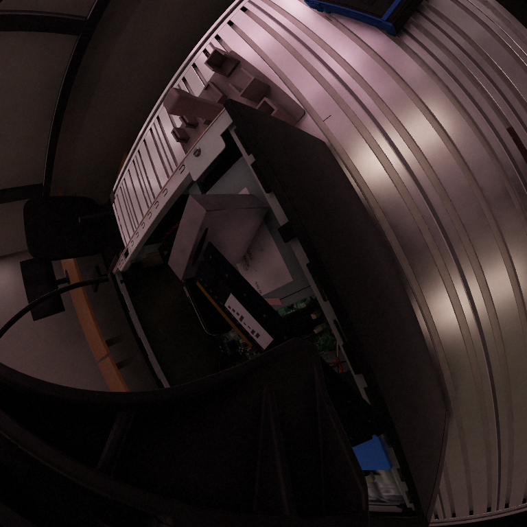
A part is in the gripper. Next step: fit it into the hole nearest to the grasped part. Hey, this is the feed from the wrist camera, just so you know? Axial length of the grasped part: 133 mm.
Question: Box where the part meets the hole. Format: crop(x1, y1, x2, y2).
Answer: crop(110, 150, 320, 360)
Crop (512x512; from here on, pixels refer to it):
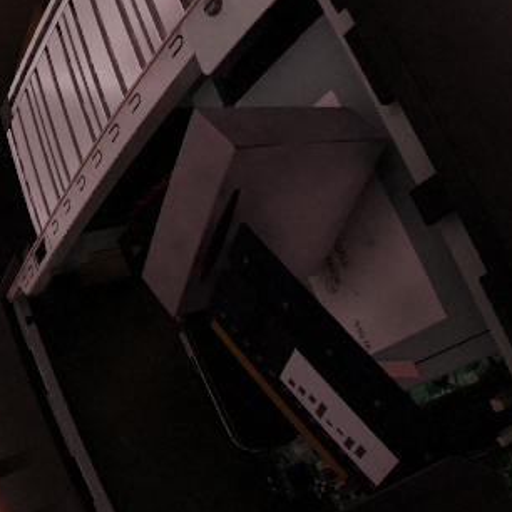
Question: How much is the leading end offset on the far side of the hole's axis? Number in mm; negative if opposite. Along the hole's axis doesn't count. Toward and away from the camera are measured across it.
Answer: -5
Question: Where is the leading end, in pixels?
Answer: (222, 272)
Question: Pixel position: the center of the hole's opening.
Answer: (218, 239)
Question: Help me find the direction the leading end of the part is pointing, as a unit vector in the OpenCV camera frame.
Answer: [-0.67, -0.66, 0.35]
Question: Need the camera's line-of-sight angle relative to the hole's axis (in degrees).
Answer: 57°
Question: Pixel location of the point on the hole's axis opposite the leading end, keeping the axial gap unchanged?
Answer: (243, 267)
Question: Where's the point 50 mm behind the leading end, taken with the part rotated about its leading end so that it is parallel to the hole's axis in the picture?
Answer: (363, 427)
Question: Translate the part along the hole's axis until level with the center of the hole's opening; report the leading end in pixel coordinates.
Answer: (197, 243)
